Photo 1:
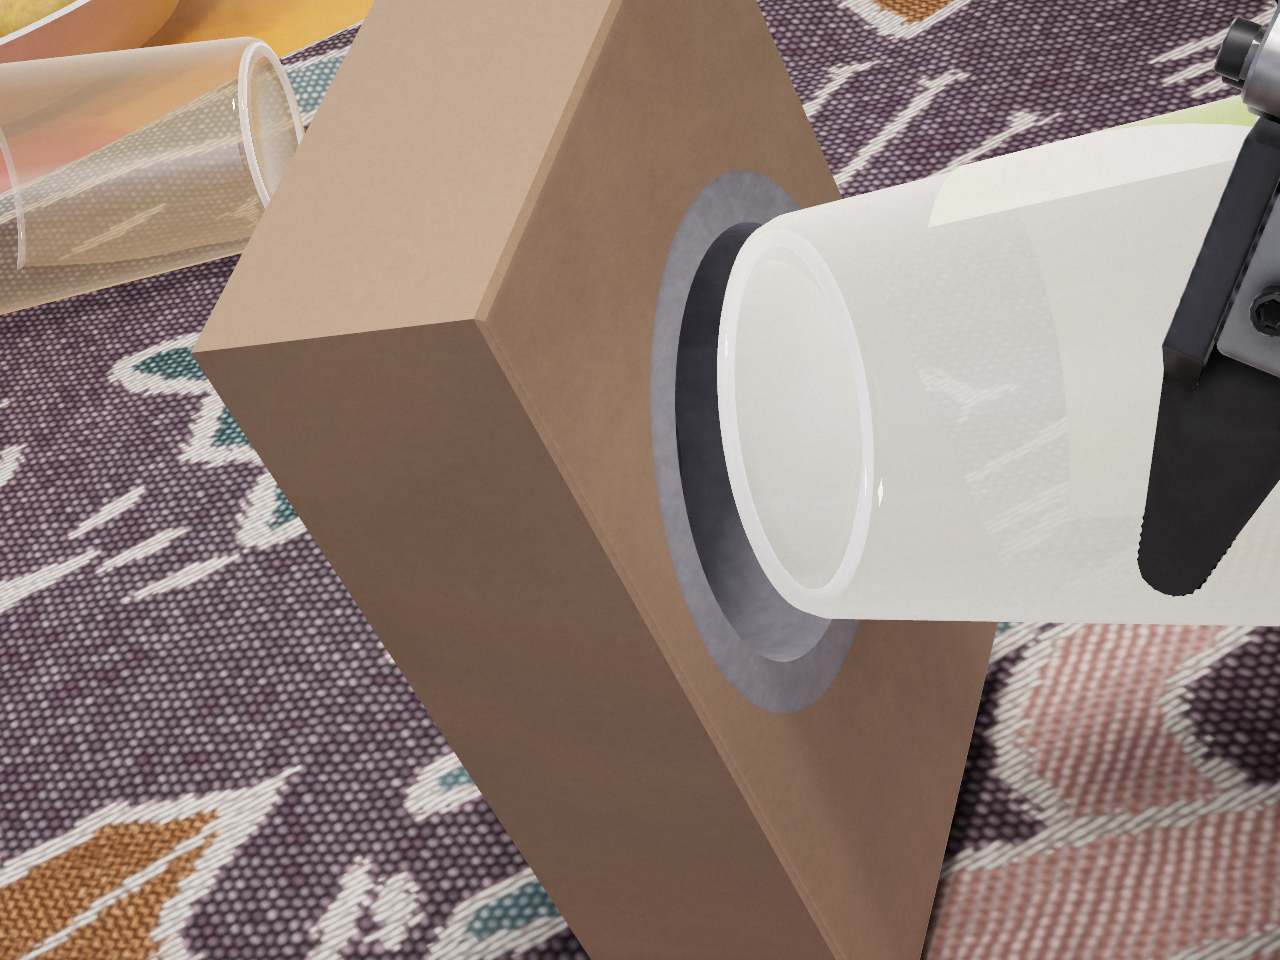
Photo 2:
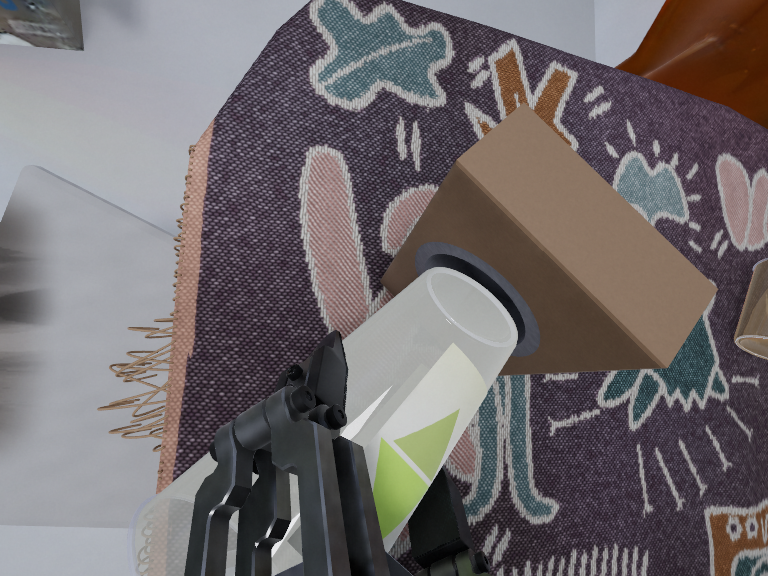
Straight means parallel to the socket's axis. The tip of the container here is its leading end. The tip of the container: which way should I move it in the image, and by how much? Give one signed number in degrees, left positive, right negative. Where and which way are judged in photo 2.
-3°
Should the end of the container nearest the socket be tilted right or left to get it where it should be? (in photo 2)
right
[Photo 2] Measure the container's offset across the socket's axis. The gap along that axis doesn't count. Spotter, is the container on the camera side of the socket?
Yes
